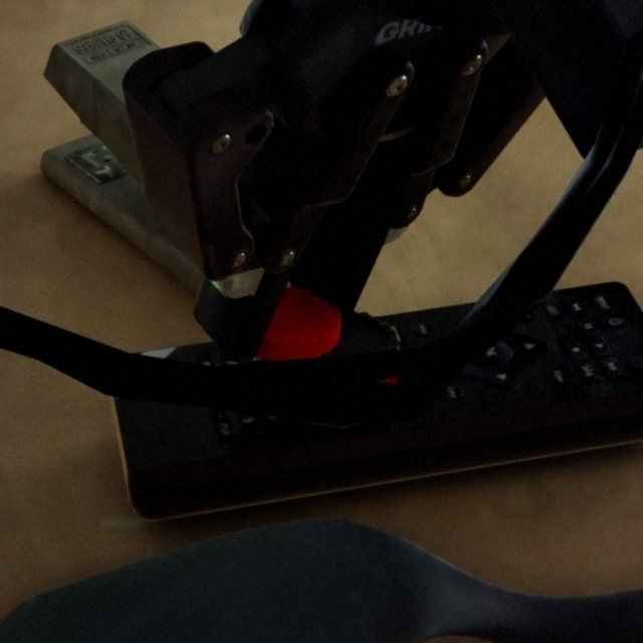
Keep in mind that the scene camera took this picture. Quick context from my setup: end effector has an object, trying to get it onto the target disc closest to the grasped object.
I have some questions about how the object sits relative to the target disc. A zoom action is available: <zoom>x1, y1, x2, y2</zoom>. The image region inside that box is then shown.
<zoom>50, 170, 410, 530</zoom>
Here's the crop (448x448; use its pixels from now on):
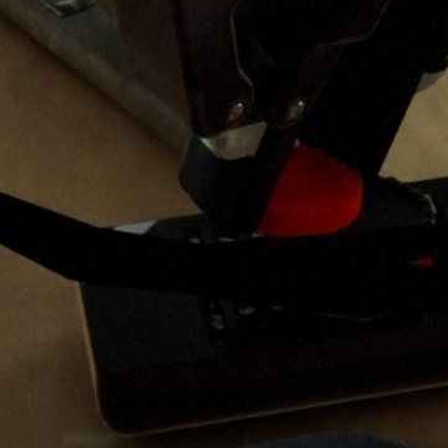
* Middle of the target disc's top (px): (361, 214)
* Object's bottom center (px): (286, 202)
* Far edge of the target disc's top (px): (358, 172)
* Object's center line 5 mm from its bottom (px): (287, 182)
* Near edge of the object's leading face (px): (287, 240)
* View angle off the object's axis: 60.0°
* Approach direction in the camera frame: [0.03, 0.82, 0.58]
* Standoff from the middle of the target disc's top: 7.9 mm
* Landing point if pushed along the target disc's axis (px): (287, 230)
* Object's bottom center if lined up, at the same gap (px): (360, 185)
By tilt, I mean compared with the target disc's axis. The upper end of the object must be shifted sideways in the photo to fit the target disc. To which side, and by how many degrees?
Left, 6.1°
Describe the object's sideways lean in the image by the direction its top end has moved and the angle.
Right, 6.1°
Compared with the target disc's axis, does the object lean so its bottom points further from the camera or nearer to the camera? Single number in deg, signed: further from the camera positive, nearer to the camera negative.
-5.5
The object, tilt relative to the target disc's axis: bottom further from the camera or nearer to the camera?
Nearer
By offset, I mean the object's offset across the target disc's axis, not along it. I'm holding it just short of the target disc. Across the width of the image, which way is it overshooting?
To the left.
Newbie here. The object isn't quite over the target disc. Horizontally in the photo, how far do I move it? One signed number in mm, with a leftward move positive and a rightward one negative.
-16.7 mm
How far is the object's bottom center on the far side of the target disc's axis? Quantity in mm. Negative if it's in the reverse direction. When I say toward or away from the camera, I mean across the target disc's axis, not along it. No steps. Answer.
-5.2
